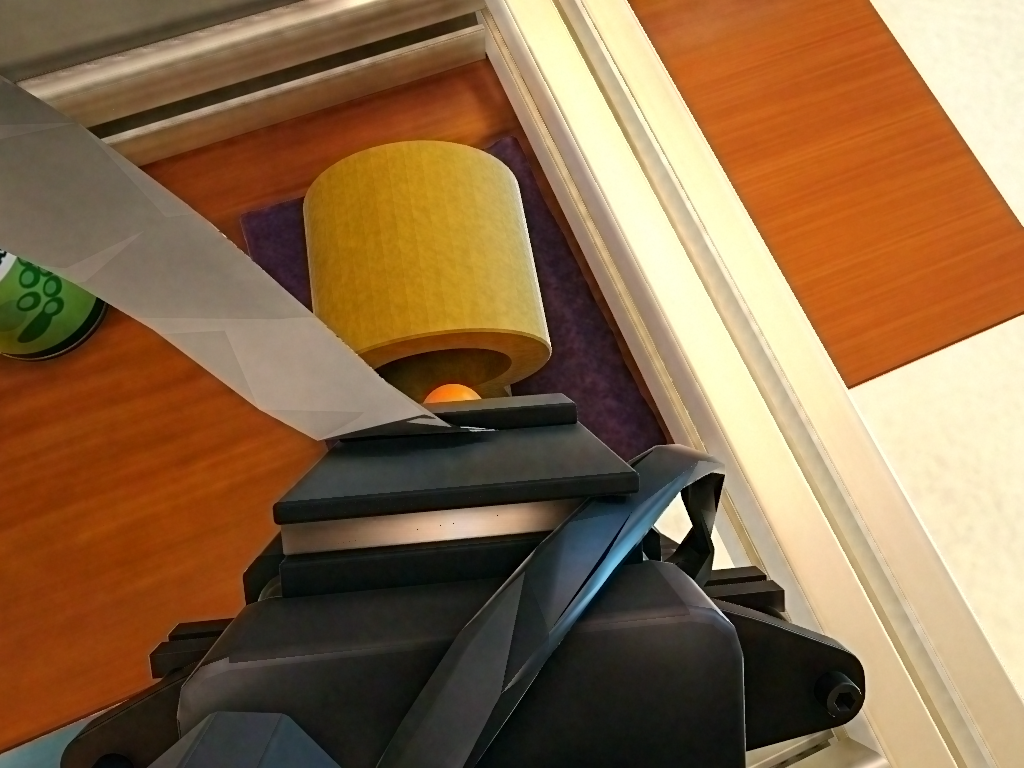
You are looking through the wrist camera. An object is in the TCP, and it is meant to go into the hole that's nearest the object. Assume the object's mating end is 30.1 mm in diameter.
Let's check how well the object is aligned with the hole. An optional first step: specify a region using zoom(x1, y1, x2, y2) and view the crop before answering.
zoom(280, 190, 590, 500)
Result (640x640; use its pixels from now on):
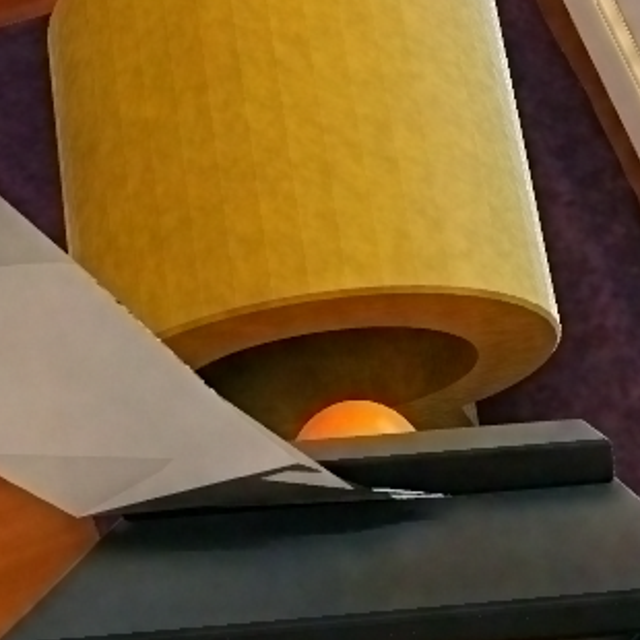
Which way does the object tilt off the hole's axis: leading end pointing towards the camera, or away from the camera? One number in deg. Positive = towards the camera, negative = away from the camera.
9
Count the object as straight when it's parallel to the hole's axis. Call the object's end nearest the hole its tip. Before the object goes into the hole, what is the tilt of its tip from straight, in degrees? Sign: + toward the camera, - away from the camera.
+9°
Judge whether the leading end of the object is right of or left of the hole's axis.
Right
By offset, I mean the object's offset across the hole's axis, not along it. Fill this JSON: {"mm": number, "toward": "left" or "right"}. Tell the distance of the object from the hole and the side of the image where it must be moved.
{"mm": 2, "toward": "left"}
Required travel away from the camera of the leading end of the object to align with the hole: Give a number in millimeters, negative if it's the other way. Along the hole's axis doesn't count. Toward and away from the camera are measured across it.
14
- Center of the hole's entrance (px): (329, 380)
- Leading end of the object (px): (349, 401)
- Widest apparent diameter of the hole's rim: 307 px
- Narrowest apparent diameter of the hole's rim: 88 px
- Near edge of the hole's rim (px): (320, 331)
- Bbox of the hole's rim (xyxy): [174, 326, 478, 424]
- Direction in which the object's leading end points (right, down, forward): [-0.14, -0.99, 0.10]
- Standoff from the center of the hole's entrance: 7 mm
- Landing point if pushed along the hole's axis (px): (340, 341)
